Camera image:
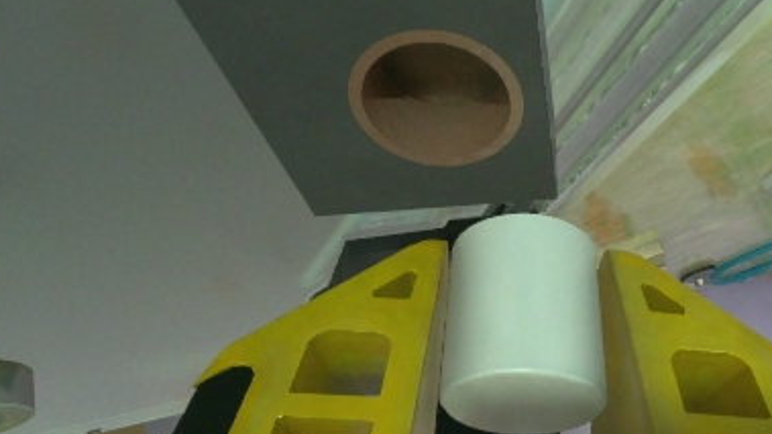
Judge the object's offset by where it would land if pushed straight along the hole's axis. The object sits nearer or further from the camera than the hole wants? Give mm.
Further, 6 mm.

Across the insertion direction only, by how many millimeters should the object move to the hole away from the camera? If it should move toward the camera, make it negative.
-6 mm

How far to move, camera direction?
6 mm toward the camera.

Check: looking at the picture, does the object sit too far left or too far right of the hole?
Too far right

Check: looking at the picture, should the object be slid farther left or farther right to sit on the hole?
Farther left

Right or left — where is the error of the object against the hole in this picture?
Right
